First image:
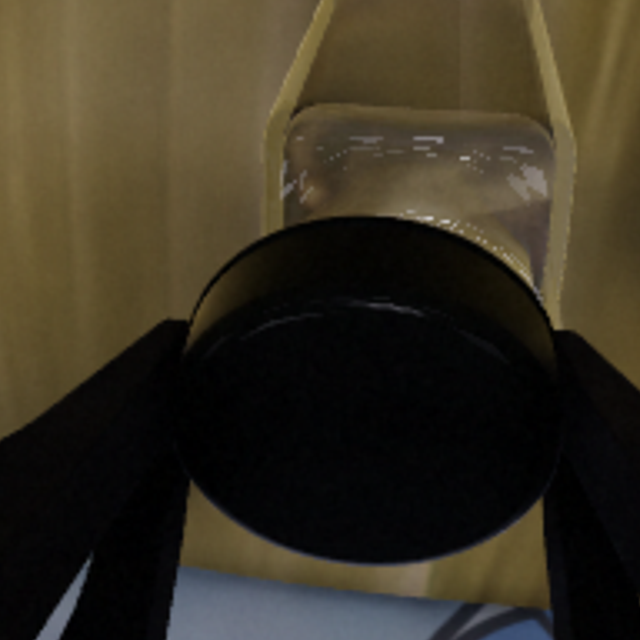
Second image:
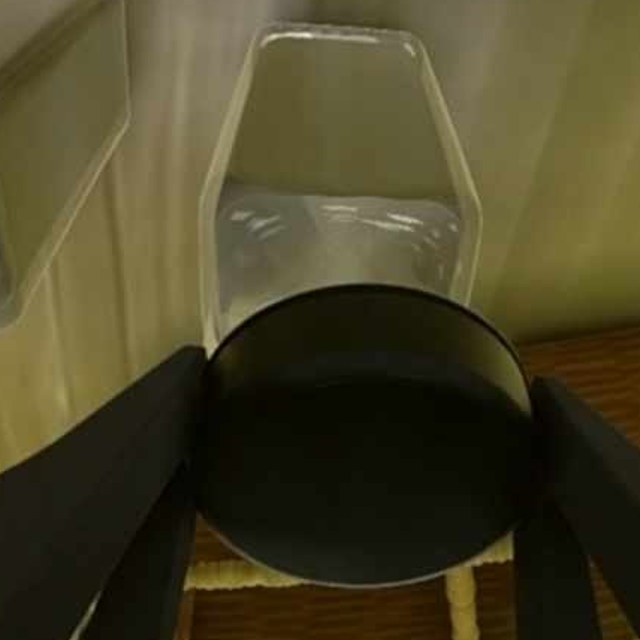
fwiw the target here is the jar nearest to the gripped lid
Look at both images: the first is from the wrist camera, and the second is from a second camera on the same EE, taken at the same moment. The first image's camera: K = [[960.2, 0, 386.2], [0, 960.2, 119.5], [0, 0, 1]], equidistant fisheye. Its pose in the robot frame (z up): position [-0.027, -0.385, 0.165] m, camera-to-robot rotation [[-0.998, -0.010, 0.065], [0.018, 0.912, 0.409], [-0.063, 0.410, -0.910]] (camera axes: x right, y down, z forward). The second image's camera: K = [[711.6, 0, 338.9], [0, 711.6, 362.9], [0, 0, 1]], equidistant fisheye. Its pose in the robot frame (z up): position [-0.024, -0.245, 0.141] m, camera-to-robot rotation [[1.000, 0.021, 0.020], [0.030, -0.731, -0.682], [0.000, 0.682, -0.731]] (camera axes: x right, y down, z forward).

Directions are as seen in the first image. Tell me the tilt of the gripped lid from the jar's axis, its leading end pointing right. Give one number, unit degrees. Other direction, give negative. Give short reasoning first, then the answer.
Leading end at (371, 371)
10 mm back along its center line: (365, 430)
If it were straight, that would be at (364, 428)
The difference has a component of 0.7 px right
At about 9.26 px/mm, that's 0.7 / 9.26 = 0.1 mm
Its rear end leans asin(0.1 / 10) = 1° that way, so its leading end points left
So: -1
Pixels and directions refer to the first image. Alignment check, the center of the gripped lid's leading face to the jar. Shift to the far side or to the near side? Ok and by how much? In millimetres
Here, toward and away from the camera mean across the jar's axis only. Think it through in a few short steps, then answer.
The first image: leading end at (371, 371), jar at (406, 345)
The second image: leading end at (363, 418), jar at (333, 397)
Let g be the gap along the axis, d the offset away from the first image's camera, and s the offset to the right in the first image
s ≈ -3.8 mm
In the first image it looks 3.4 mm out along the axis: 0.61 g + 0.79 d + 0.02 s = 3.4
In the second image it looks 2.8 mm out along the axis: 0.72 g - 0.69 d - 0.08 s = 2.8
Solving: g = 4.4 mm, d = 1.0 mm
So: near side, 1.0 mm
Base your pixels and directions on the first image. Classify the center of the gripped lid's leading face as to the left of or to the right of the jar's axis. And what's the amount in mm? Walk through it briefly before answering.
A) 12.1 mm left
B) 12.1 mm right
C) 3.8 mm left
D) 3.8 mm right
Leading end at (371, 371), jar at (406, 345)
Gap along the axis ≈ 4.4 mm
Pushed straight on, it lands at (374, 348)
Its miss has a component of 31.8 px left
Scale that way ≈ 8.35 px/mm
Offset = 31.8 / 8.35 = 3.8 mm
So: C
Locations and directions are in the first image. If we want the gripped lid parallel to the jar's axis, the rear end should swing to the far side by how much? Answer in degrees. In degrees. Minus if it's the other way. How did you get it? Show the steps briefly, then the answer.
If it were straight, the gripped lid would be seen about 39° from end-on
It's seen about 41° from end-on
Its rear end leans 41 - 39 = 2° to the far side, so its leading end points to the near side
So: -2
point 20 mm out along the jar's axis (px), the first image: (397, 461)
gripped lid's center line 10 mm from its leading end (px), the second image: (364, 477)
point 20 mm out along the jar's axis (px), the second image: (332, 519)
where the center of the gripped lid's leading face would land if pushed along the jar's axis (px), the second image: (362, 394)
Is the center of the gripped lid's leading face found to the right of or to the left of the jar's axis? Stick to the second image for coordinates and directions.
right
